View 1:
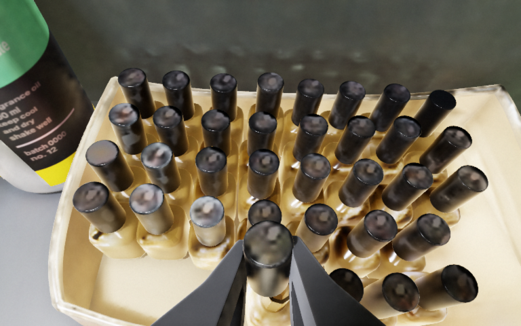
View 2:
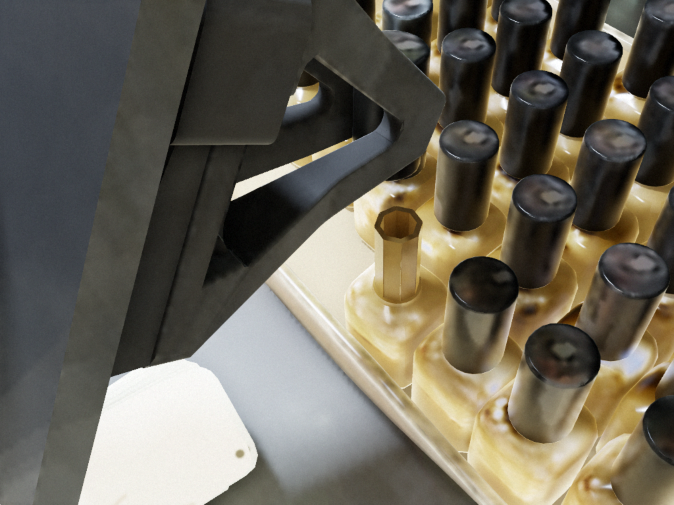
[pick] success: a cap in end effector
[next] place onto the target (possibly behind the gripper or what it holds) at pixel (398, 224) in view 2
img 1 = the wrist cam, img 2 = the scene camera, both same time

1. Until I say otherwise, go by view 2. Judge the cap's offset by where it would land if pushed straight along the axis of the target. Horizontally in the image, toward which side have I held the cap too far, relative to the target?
The left.

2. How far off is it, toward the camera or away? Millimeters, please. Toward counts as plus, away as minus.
-5.4 mm

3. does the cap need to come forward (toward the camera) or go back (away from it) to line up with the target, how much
forward, 5.4 mm

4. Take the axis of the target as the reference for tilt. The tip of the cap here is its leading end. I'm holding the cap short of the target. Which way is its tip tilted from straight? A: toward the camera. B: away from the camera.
A

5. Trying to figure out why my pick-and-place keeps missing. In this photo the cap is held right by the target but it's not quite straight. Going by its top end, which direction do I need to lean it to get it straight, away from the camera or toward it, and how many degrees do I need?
Toward the camera, 9°

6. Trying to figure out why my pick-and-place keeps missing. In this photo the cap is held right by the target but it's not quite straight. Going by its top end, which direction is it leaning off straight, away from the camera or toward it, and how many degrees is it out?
Away from the camera, 9°
